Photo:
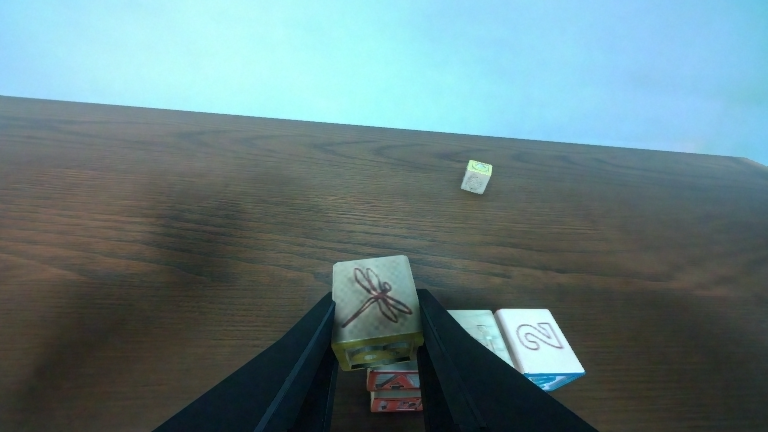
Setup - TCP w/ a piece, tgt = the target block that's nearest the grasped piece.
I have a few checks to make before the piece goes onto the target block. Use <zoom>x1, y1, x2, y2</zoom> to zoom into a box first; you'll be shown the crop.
<zoom>290, 202, 520, 432</zoom>
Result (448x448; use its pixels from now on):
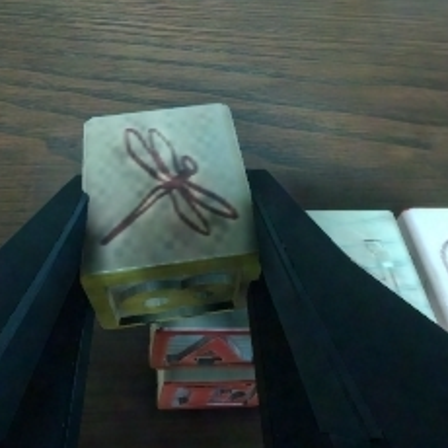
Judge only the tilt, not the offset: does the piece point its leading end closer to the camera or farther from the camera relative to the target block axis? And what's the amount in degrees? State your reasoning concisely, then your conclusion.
Leading end at (169, 243)
20 mm back along its center line: (166, 202)
If it were straight, that would be at (177, 197)
The difference has a component of 7.4 px closer to the camera
At about 4.79 px/mm, that's 7.4 / 4.79 = 1.5 mm
Its top leans asin(1.5 / 20) = 4° that way, so its leading end points farther from the camera
=> 4° farther
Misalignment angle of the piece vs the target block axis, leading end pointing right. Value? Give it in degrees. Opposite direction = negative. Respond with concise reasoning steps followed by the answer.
Leading end at (169, 243)
20 mm back along its center line: (166, 202)
If it were straight, that would be at (177, 197)
The difference has a component of 9.3 px left
At about 5.15 px/mm, that's 9.3 / 5.15 = 1.8 mm
Its top leans asin(1.8 / 20) = 5° that way, so its leading end points right
=> 5
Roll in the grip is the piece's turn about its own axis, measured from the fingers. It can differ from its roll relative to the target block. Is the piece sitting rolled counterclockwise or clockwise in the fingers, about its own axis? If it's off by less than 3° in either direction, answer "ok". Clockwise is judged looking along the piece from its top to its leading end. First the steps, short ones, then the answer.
Across its leading end, its midline runs from (103, 253) to (234, 234)
Square in the fingers, that would run from (103, 245) to (235, 242)
So it's rolled about 7° counterclockwise
=> Counterclockwise
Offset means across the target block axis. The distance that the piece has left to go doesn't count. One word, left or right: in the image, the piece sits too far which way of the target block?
left
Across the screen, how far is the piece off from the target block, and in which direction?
11.8 mm to the left
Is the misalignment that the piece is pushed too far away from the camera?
No
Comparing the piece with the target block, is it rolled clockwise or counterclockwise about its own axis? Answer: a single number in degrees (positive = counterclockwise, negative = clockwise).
6
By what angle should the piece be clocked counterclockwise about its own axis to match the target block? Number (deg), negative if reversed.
-6
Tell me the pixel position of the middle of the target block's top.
(219, 258)
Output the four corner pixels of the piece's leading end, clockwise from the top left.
(102, 189), (222, 174), (250, 308), (104, 331)
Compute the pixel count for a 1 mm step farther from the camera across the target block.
4.2
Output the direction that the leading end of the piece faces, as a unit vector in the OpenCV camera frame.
[0.01, 0.72, 0.69]
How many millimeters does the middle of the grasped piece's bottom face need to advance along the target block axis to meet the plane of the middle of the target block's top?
8.1 mm
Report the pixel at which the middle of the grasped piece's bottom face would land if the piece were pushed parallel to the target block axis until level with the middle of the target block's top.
(167, 259)
